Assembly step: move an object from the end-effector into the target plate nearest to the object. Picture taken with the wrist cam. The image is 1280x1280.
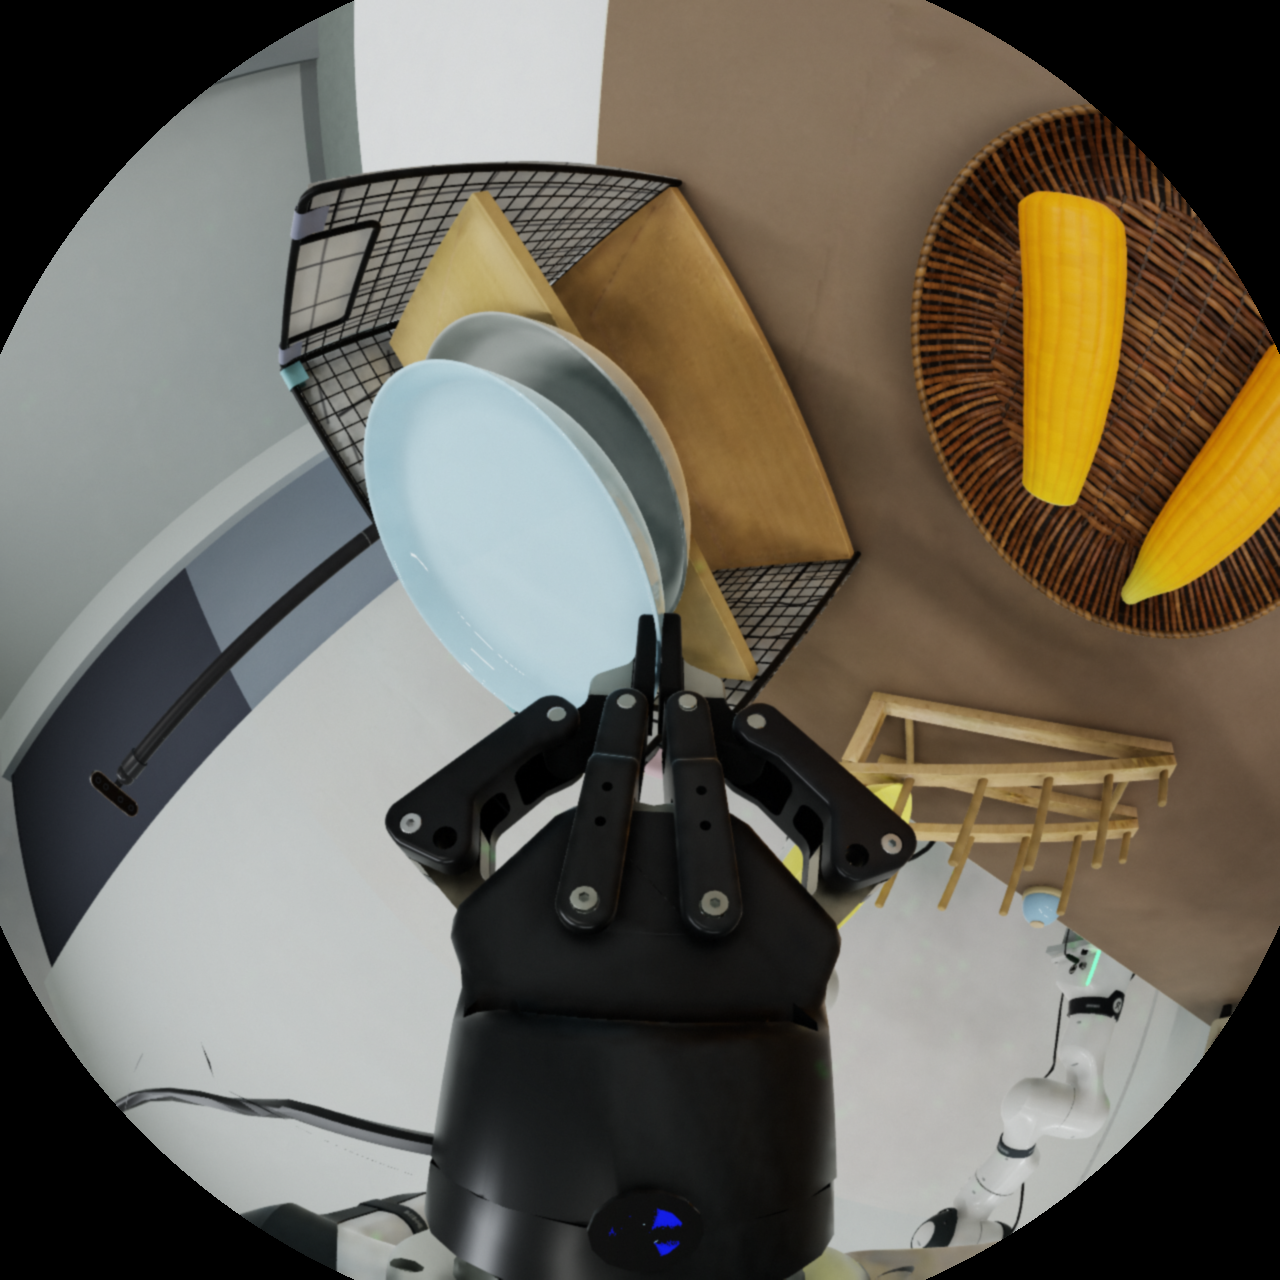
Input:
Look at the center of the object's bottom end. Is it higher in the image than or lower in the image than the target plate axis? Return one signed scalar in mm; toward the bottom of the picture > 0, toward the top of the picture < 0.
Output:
17.9

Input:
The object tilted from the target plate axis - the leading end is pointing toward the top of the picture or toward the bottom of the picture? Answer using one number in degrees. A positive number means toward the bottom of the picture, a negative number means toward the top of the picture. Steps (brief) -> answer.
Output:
Leading end at (514, 549)
20 mm back along its center line: (482, 571)
If it were straight, that would be at (481, 575)
The difference has a component of 3.1 px toward the top of the picture
At about 2.28 px/mm, that's 3.1 / 2.28 = 1.4 mm
Its rear end leans asin(1.4 / 20) = 4° that way, so its leading end points toward the bottom of the picture
Final answer: 4

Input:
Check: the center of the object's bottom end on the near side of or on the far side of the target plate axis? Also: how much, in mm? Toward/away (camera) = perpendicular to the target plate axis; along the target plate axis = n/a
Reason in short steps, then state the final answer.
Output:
Leading end at (514, 549), target plate at (527, 493)
Gap along the axis ≈ 27.5 mm
Pushed straight in, it lands at (556, 518)
Its miss has a component of 9.3 px to the near side
Scale that way ≈ 1.05 px/mm
Offset = 9.3 / 1.05 = 8.9 mm
Final answer: 8.9 mm to the near side

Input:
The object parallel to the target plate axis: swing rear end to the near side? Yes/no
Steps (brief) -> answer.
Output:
If it were straight, the object would be seen about 65° from end-on
It's seen about 58° from end-on
Its rear end leans 65 - 58 = 7° to the near side, so its leading end points to the far side
Final answer: No

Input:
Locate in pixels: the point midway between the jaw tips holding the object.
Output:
(658, 635)

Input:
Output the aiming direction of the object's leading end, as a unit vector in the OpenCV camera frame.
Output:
[0.56, -0.57, 0.60]

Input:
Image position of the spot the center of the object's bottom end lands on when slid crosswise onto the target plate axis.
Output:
(485, 523)
